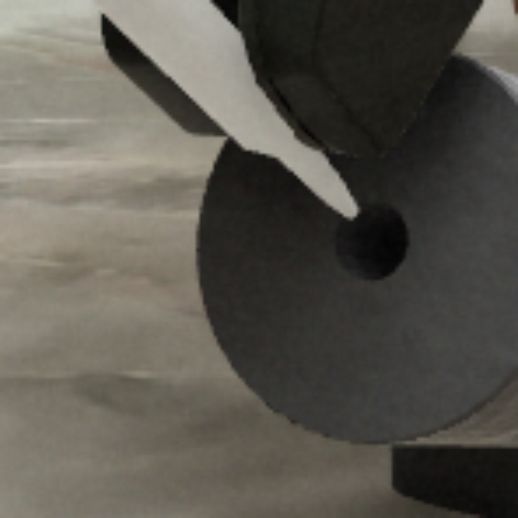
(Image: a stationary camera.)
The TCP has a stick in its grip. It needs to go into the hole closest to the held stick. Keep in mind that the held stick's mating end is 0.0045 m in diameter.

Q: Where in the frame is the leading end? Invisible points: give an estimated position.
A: [352, 211]

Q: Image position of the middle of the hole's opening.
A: [371, 241]

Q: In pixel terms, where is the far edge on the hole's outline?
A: [335, 233]

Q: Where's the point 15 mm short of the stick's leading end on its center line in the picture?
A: [260, 119]

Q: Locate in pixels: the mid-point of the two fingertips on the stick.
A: [249, 108]

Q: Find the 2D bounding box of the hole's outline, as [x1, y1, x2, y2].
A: [334, 201, 408, 281]

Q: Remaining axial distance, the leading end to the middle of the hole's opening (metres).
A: 0.0028 m

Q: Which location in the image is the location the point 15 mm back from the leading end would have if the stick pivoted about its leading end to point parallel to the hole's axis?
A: [246, 188]

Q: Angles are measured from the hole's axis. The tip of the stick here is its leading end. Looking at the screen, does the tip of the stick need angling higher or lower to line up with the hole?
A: Higher

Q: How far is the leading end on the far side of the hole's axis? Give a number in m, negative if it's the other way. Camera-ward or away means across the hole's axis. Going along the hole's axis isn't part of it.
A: 0.0005
